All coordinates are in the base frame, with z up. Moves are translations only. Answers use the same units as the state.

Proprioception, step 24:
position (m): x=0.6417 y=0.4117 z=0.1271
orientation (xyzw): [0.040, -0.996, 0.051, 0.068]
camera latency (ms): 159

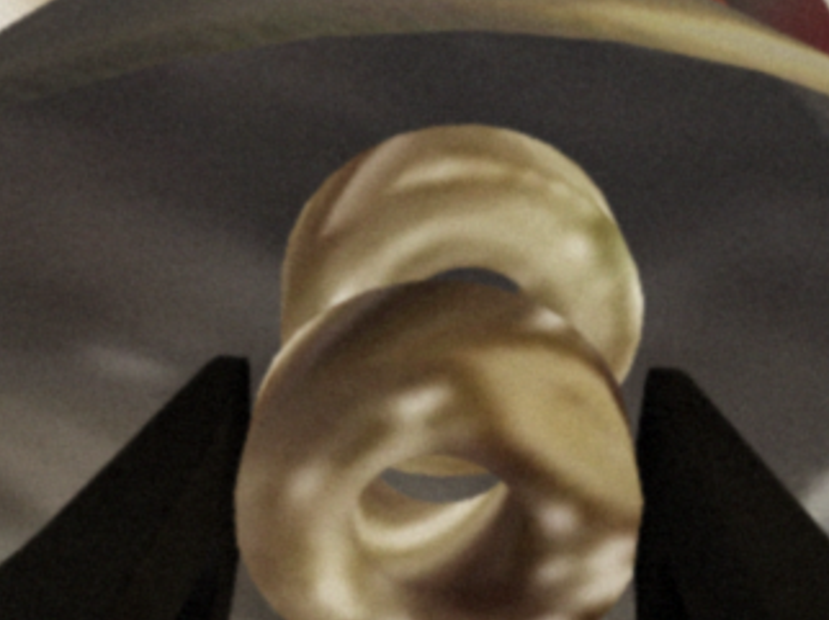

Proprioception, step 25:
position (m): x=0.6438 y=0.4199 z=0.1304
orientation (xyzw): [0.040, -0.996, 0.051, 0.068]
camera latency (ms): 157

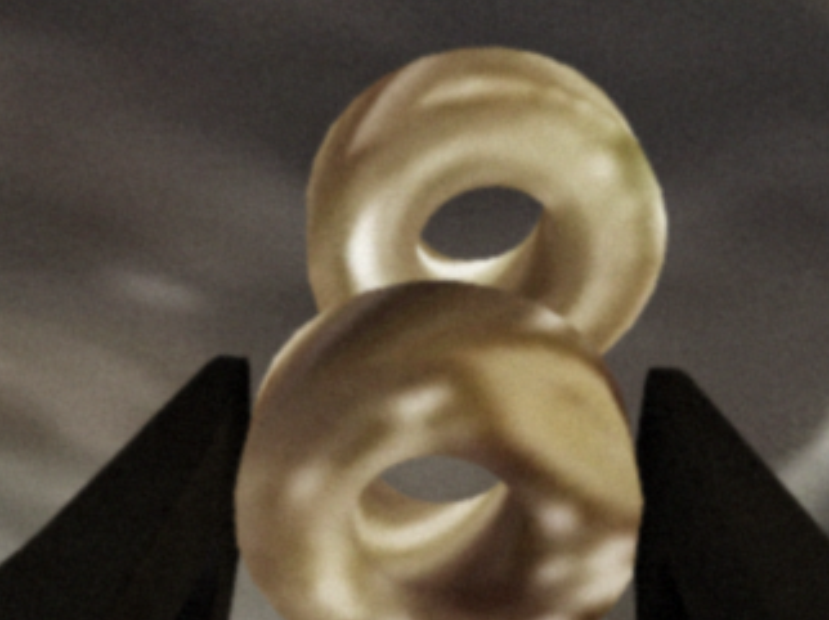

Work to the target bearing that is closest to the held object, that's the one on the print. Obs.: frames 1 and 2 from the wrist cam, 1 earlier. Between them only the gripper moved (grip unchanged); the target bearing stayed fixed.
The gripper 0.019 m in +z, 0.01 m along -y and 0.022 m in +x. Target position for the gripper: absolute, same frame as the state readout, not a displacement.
x=0.6658 y=0.4099 z=0.1494
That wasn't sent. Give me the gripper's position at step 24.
x=0.6417 y=0.4117 z=0.1271
